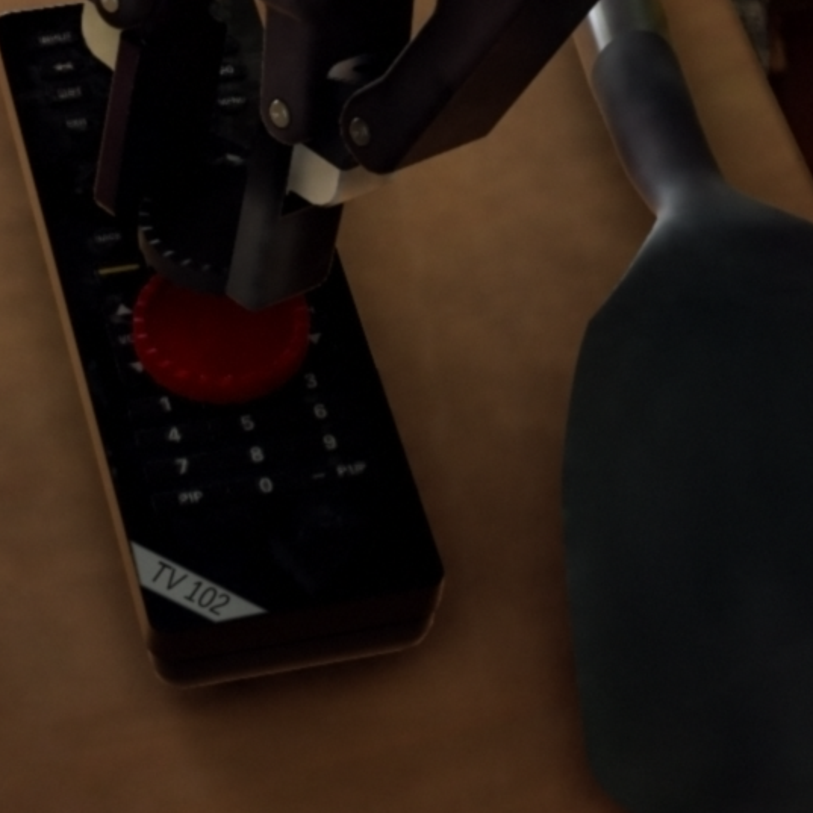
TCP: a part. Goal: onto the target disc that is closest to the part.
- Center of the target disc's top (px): [221, 316]
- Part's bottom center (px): [227, 239]
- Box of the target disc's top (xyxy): [133, 251, 308, 383]
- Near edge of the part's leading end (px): [225, 298]
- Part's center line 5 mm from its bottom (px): [227, 219]
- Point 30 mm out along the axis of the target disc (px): [225, 207]
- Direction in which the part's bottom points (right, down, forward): [-0.03, 0.73, 0.68]
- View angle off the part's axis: 49°
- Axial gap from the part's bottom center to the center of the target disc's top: 11.4 mm
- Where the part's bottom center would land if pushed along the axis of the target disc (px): [226, 280]
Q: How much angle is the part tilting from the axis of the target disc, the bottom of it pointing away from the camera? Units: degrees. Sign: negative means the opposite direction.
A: -7
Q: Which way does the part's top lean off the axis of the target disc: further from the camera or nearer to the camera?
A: Further
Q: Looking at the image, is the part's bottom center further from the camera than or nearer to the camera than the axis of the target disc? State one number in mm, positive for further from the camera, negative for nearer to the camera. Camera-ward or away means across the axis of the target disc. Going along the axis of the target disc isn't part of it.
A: 9.1
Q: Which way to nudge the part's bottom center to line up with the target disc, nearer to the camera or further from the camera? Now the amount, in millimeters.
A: 9.1 mm nearer
